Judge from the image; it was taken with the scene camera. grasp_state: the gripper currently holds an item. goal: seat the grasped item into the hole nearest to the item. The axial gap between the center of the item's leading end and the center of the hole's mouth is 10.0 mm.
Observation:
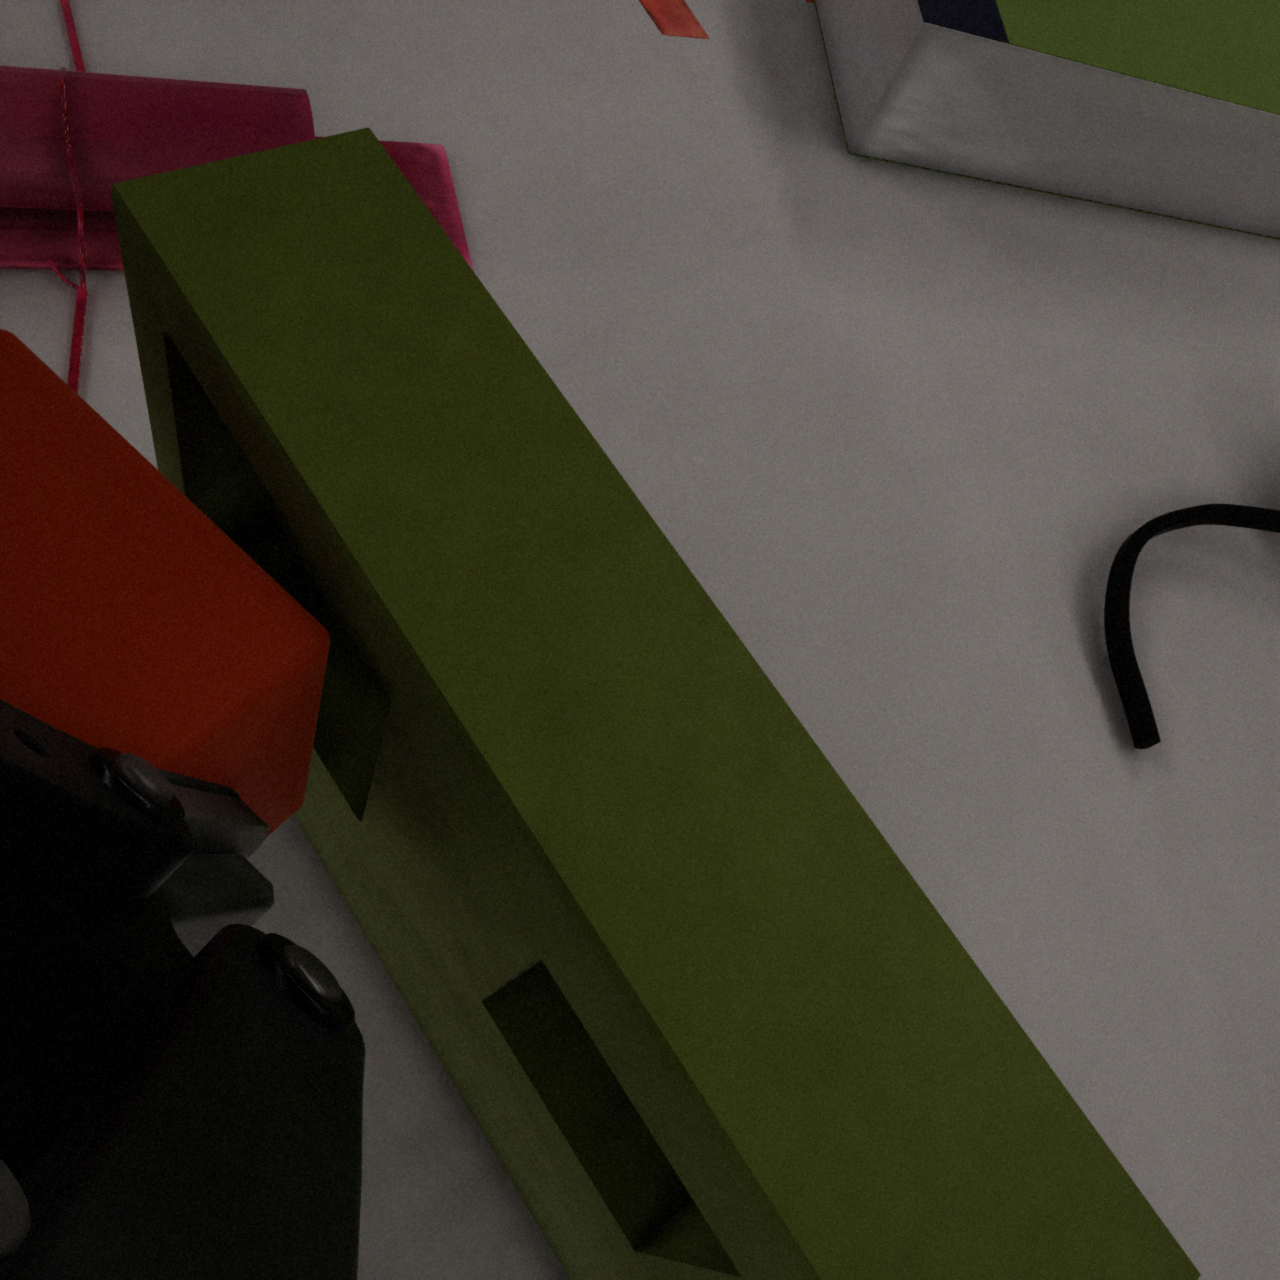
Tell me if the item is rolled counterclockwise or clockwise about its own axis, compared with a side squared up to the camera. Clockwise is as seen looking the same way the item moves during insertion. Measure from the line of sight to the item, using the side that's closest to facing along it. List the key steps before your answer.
Across its leading end, its midline runs from (38, 460) to (322, 731)
Square to the camera, that would run from (39, 417) to (303, 752)
So it's rolled about 25° counterclockwise
So: counterclockwise
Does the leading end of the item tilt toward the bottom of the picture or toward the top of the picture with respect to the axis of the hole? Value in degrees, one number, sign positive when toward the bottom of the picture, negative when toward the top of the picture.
-11
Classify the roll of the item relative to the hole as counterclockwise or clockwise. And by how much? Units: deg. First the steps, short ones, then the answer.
Across its leading end, its midline runs from (38, 460) to (322, 731)
Matched to the hole, that would run from (37, 457) to (321, 733)
So it's rolled about 1° counterclockwise
So: counterclockwise, 1°
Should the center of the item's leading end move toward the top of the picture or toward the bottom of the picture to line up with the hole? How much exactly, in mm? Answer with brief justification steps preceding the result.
Leading end at (177, 593), hole at (273, 605)
Gap along the axis ≈ 10.0 mm
Pushed straight in, it lands at (255, 561)
Its miss has a component of 47.1 px toward the top of the picture
Scale that way ≈ 8.01 px/mm
Offset = 47.1 / 8.01 = 5.9 mm
So: down, 5.9 mm
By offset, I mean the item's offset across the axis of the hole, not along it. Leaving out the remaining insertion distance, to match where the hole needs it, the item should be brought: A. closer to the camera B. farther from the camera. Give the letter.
B
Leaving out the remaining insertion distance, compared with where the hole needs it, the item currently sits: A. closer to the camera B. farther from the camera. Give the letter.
A
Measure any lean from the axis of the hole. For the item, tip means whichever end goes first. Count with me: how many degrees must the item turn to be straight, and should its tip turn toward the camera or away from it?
9 degrees, toward the camera.
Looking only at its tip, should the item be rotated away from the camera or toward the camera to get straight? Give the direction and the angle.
Toward the camera, 9°
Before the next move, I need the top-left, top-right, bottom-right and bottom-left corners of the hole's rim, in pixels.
(161, 323), (394, 690), (361, 825), (192, 548)
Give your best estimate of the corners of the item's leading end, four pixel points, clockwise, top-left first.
(3, 316), (339, 632), (309, 803), (64, 566)
